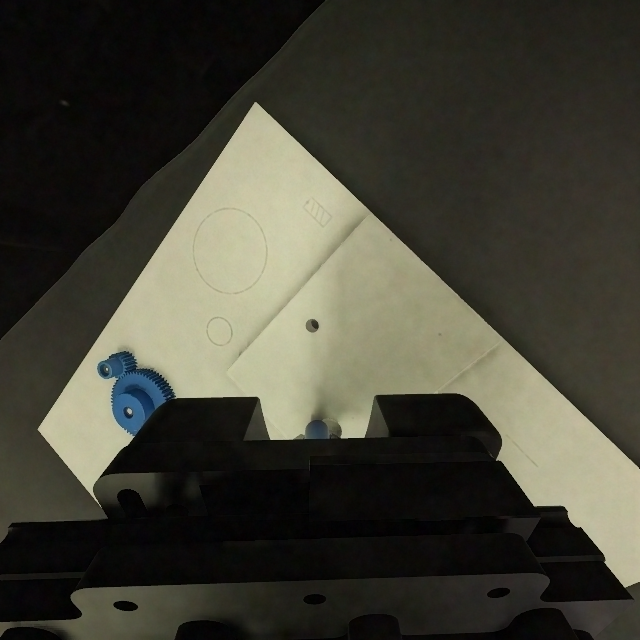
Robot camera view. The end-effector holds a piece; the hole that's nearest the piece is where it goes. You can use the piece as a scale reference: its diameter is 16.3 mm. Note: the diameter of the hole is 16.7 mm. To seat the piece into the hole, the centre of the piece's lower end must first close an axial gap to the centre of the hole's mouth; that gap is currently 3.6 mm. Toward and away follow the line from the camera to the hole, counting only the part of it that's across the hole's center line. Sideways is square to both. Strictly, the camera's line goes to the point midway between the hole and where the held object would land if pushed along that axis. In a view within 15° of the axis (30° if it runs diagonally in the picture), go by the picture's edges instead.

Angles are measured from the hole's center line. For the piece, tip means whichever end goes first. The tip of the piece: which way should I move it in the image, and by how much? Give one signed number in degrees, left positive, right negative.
-11°
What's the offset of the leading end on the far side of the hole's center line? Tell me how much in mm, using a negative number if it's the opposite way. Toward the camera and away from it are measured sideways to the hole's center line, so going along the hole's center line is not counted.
+2.9
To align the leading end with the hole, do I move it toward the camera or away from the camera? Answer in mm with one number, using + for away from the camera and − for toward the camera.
-2.9
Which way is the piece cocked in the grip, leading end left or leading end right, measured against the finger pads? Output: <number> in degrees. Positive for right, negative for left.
0
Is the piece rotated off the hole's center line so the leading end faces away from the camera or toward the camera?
Away
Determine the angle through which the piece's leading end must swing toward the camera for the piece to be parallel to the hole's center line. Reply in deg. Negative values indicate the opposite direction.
+13
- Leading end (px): [316, 431]
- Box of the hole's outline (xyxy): [317, 418, 341, 441]
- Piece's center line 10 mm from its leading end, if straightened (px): [312, 440]
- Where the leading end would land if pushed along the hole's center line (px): [318, 428]
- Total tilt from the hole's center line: 17°
